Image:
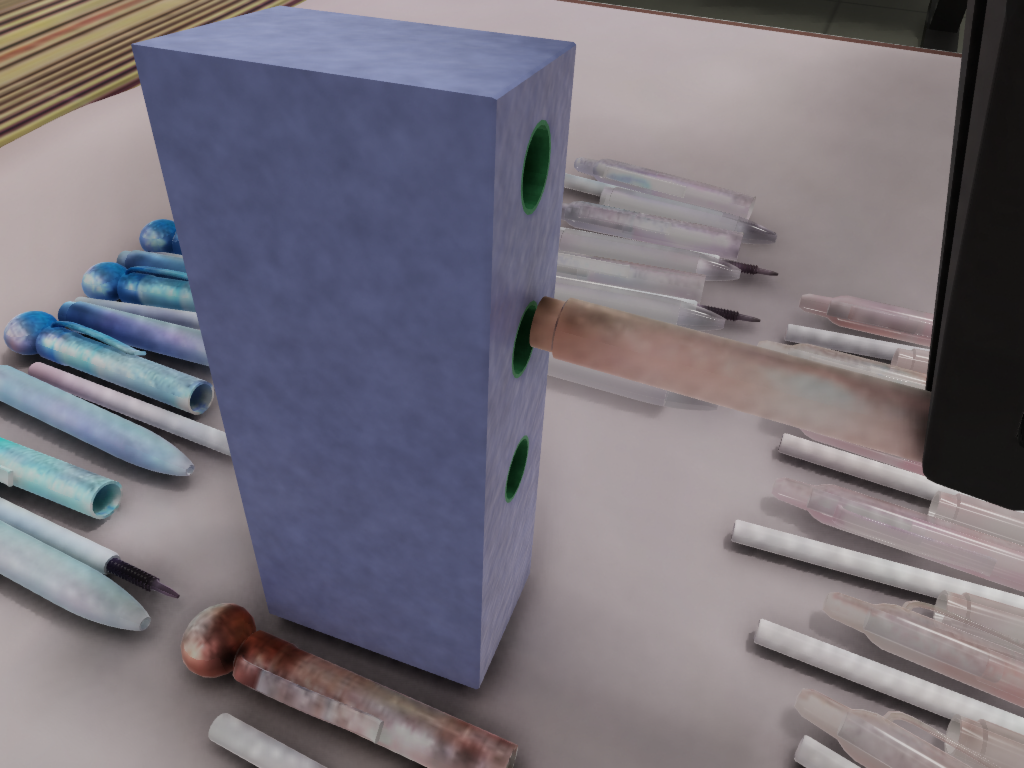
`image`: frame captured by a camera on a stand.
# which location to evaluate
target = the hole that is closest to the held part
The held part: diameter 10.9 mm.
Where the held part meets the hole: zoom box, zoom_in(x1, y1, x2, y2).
zoom_in(360, 40, 740, 420)
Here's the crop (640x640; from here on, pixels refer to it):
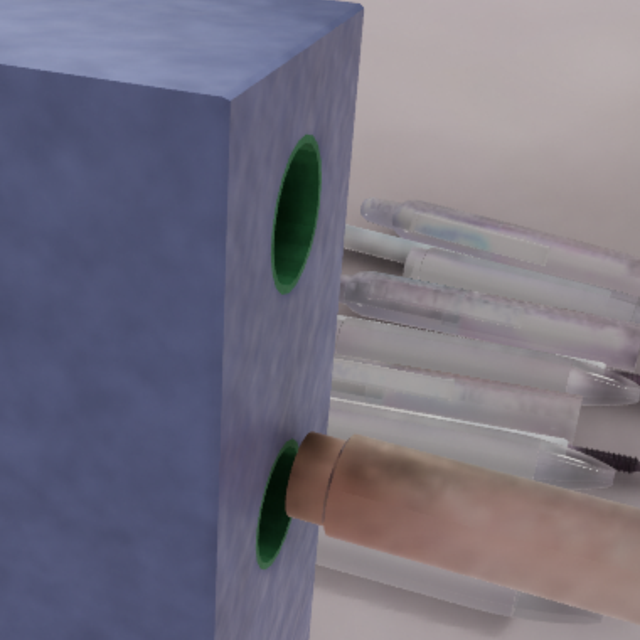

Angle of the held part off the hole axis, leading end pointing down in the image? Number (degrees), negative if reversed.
-2.4

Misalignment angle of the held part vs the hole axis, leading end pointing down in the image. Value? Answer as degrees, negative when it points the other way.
-2.4

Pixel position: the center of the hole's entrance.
[278, 504]

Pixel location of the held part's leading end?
[301, 474]

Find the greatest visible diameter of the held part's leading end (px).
88

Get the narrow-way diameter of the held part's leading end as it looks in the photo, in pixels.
21

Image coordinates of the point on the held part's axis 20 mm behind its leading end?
[488, 525]

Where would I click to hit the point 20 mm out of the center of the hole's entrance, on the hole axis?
[465, 548]

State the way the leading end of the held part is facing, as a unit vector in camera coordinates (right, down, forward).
[-0.93, -0.28, 0.25]

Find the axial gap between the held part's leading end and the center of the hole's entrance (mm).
2

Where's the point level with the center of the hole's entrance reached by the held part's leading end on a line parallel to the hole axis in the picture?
[285, 470]

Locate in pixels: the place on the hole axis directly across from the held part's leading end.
[294, 508]
